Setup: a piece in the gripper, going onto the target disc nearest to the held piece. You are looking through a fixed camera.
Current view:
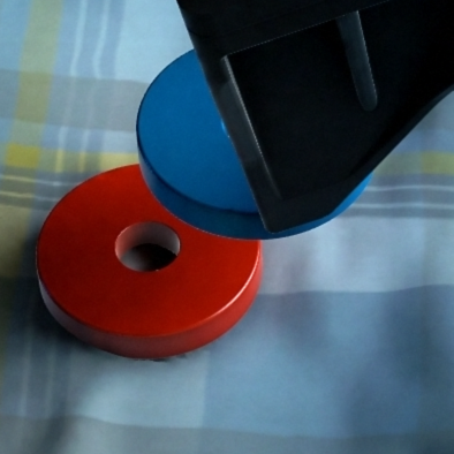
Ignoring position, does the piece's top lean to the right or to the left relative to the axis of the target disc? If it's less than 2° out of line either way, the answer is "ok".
ok
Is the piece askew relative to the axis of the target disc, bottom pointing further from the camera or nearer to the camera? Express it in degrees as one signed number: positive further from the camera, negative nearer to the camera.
1
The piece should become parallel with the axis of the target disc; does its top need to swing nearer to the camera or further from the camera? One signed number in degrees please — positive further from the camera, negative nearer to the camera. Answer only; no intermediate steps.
1
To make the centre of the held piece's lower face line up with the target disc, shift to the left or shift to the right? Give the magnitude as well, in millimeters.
Left, 22.8 mm
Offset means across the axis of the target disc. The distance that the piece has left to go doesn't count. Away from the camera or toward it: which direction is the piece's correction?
Away from the camera.
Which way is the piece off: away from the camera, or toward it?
toward
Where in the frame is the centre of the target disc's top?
(147, 246)
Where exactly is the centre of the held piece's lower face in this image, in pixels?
(257, 148)
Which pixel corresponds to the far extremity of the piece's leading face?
(248, 61)
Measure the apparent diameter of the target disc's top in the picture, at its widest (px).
226 px
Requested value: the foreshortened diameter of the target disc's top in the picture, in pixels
174 px
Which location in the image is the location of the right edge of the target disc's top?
(261, 235)
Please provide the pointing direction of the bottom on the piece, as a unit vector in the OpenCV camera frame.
[0.08, 0.62, 0.78]
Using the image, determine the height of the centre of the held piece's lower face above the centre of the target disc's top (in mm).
29.4 mm
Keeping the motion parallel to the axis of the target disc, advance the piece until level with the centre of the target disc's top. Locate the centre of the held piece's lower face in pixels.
(263, 247)
